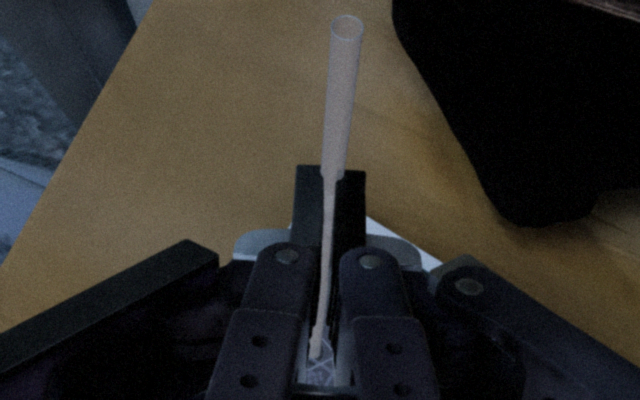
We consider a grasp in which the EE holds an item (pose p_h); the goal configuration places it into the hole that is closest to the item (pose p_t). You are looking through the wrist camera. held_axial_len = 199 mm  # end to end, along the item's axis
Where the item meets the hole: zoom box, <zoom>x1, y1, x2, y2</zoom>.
<zoom>270, 300, 370, 400</zoom>
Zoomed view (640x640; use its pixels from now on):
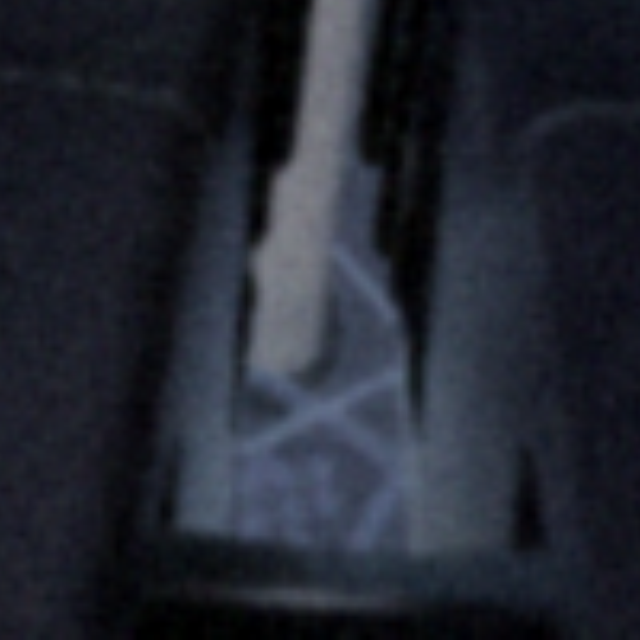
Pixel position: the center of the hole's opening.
[277, 314]
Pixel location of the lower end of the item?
[278, 329]
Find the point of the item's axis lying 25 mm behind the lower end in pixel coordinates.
[291, 207]
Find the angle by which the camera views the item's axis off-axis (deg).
17
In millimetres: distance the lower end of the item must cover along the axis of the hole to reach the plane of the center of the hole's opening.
Unclear when looking along the axis: probably 0 to 6 mm. A side view would settle it.
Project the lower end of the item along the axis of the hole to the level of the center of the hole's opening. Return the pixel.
[278, 330]
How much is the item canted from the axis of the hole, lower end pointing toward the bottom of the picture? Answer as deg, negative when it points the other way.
14
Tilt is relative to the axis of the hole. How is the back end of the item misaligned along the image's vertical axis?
Tilted up
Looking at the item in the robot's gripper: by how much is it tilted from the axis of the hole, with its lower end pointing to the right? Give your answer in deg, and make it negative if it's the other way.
0
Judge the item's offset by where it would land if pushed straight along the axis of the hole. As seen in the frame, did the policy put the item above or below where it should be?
Below
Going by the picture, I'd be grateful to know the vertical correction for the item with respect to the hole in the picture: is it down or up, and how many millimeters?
Up, 1.0 mm
